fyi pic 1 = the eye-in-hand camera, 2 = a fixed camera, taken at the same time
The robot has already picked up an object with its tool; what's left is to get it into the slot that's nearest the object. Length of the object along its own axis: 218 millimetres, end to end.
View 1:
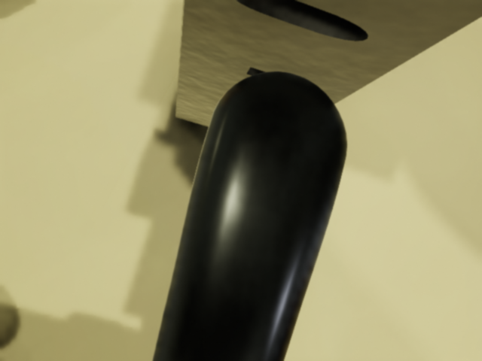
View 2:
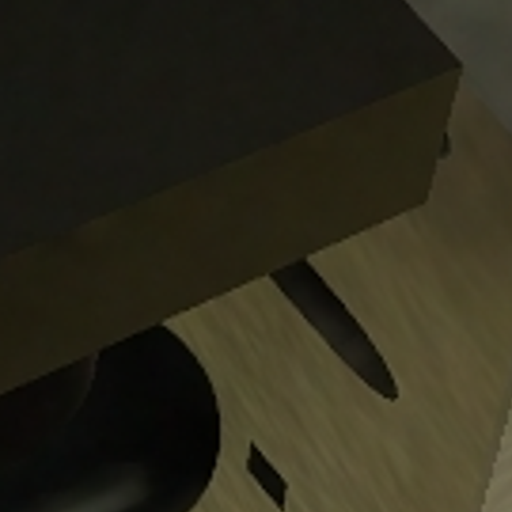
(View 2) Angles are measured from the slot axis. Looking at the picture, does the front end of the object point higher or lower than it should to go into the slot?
lower

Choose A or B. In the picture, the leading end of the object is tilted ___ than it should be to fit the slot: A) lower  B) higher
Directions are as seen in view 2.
A

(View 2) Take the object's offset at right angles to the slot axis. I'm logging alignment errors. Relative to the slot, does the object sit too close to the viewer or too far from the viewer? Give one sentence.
It sits too close to the viewer.

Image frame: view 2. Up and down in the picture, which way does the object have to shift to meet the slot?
Up

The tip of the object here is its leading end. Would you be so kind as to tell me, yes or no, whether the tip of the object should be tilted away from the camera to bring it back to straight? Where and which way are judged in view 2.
No

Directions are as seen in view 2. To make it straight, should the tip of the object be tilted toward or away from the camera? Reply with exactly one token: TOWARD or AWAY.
TOWARD

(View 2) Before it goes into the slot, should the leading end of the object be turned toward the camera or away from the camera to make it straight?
toward
